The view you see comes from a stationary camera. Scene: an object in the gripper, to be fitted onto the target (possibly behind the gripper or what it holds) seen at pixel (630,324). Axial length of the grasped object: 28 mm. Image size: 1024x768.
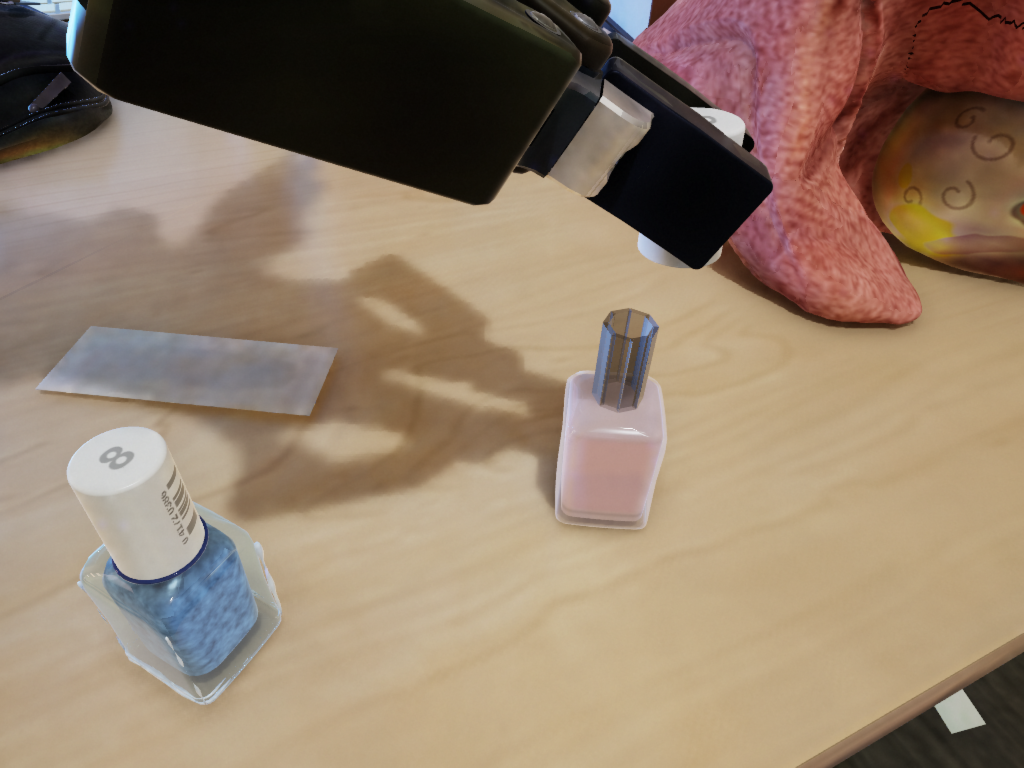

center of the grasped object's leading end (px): (678, 248)
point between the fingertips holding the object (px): (727, 194)
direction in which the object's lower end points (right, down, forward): [0.00, 0.78, 0.62]
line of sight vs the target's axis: 53°
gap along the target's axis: 24 mm
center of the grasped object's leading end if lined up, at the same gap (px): (646, 237)
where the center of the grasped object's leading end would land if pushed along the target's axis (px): (659, 336)

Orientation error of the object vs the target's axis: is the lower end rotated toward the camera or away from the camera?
toward

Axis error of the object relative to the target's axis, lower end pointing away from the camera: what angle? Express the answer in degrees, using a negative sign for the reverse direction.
-3

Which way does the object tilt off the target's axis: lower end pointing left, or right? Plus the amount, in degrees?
right, 3°

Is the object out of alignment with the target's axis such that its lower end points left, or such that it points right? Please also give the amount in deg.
right, 3°

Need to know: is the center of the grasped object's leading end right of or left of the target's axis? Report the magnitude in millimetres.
right, 7 mm

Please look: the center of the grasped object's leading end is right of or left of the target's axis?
right

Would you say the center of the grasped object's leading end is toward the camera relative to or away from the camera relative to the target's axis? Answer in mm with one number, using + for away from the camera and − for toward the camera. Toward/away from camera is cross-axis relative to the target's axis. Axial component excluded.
-2
